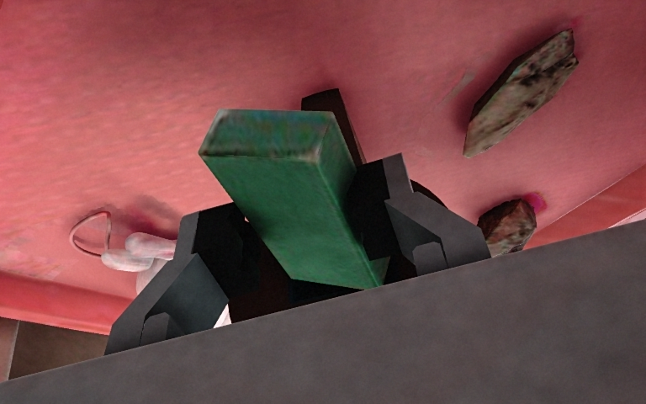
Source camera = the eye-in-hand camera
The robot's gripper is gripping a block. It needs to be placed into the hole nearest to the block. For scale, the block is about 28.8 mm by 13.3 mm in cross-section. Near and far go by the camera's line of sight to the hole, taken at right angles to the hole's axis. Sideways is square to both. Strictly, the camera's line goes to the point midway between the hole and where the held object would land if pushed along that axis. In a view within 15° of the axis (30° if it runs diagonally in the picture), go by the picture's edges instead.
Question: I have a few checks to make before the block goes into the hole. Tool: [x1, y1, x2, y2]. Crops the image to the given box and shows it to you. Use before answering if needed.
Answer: [200, 120, 470, 390]
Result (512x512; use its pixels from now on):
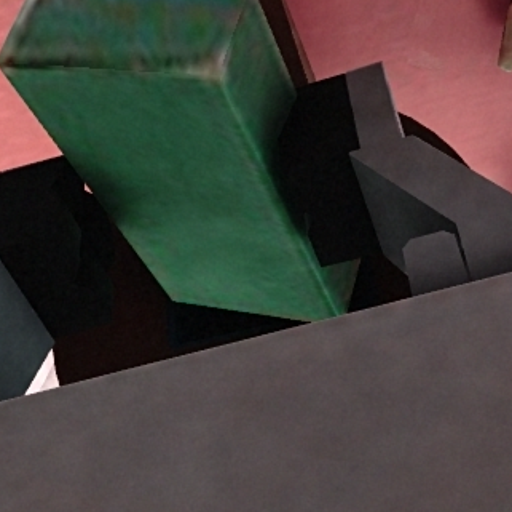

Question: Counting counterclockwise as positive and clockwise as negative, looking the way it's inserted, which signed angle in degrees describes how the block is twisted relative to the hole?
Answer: -22°
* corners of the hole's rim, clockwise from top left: (171, 260), (354, 217), (369, 302), (176, 344)
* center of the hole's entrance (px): (266, 280)

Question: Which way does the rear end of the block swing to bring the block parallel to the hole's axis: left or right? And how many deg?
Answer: 0°
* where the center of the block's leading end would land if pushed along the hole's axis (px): (268, 280)
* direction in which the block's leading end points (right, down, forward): [0.29, 0.55, 0.79]
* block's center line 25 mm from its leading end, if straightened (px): (218, 193)

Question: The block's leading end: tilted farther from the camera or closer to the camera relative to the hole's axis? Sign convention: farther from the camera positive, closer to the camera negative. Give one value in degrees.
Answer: 0
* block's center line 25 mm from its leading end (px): (218, 193)
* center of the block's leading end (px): (266, 276)

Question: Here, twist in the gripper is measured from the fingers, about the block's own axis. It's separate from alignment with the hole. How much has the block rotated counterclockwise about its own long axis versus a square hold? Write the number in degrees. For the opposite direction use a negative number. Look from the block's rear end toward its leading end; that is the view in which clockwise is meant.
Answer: -24

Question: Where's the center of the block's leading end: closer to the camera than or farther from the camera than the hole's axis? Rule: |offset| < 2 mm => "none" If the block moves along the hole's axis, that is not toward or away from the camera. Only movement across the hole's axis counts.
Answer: none
